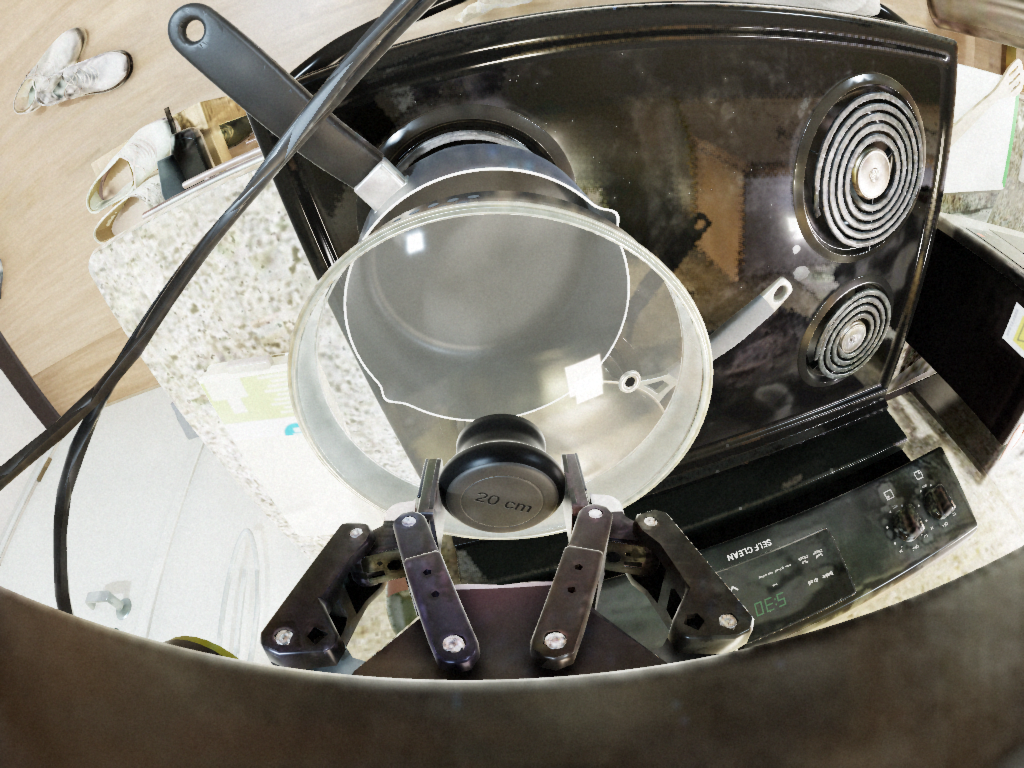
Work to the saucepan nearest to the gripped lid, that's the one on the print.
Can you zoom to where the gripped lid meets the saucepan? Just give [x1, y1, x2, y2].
[120, 0, 700, 580]
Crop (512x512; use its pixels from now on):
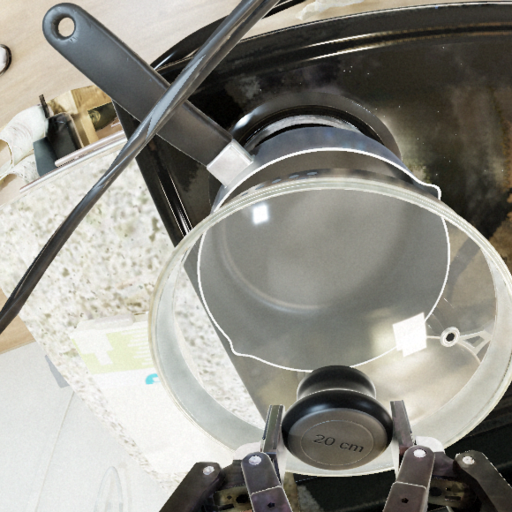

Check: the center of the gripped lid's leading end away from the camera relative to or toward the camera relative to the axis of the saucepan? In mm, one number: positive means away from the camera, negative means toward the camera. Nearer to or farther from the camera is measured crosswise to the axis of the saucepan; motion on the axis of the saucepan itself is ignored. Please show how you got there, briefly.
Leading end at [334, 334], saucepan at [327, 276]
Gap along the axis ≈ 94.0 mm
Pushed straight in, it lands at [317, 258]
Its miss has a component of 20.1 px toward the camera
Scale that way ≈ 1.1 px/mm
Offset = 20.1 / 1.1 = 18.3 mm
Answer: -18.3

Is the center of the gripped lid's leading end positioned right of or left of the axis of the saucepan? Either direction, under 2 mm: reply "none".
Left

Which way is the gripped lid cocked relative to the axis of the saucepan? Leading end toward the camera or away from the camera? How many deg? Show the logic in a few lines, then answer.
If it were straight, the gripped lid would be seen about 40° from end-on
It's seen about 36° from end-on
Its back end leans 40 - 36 = 4° toward the camera, so its leading end points away from the camera
Answer: 4° away
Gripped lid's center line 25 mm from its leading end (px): [335, 361]
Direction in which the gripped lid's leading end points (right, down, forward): [-0.03, -0.60, 0.80]
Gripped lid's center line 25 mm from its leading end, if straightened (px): [341, 362]
